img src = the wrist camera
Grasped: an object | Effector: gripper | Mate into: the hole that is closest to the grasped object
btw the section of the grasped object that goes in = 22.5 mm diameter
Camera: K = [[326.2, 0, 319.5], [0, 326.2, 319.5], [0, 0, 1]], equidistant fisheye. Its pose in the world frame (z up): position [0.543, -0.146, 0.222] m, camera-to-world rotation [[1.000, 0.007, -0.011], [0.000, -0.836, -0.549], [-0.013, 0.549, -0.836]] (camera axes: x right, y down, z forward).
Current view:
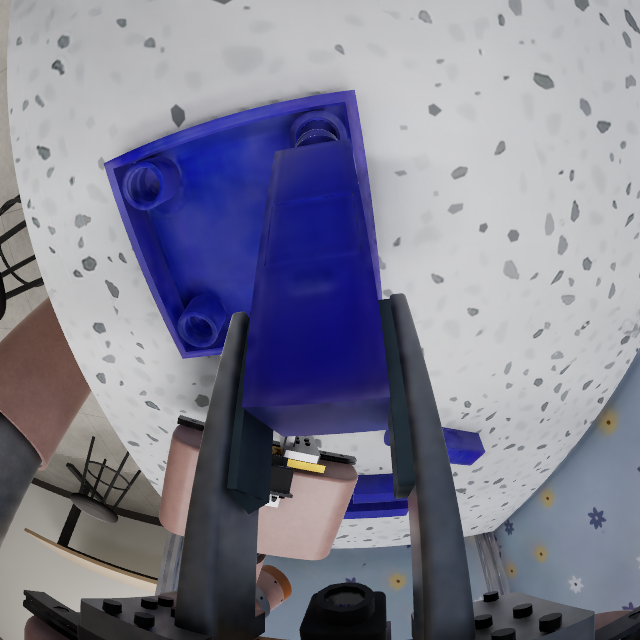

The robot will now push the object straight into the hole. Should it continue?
No. Swing the object's tail end 25° toward the top of the picture, pivoting on its leading end. Shift the object 3.6 mm toward the top of the picture. Then slide it straight in.
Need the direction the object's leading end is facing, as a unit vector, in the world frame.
[-0.03, 0.42, -0.91]
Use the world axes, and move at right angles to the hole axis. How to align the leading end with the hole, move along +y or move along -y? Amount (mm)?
3.6 mm +y
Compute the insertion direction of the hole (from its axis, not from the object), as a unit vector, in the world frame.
[0.00, 0.00, -1.00]
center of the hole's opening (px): (317,138)
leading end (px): (317,147)
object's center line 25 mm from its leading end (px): (318,173)
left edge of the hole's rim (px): (295,138)
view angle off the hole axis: 2°
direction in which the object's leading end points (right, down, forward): [-0.02, -0.85, 0.53]
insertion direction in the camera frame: [0.01, -0.55, 0.84]
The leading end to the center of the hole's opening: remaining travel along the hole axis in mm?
Unclear when looking along the axis: roughly 22 to 42 mm. A side view would settle it.
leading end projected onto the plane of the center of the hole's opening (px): (318,144)
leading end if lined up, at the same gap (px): (316,139)
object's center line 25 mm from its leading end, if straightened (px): (316,150)
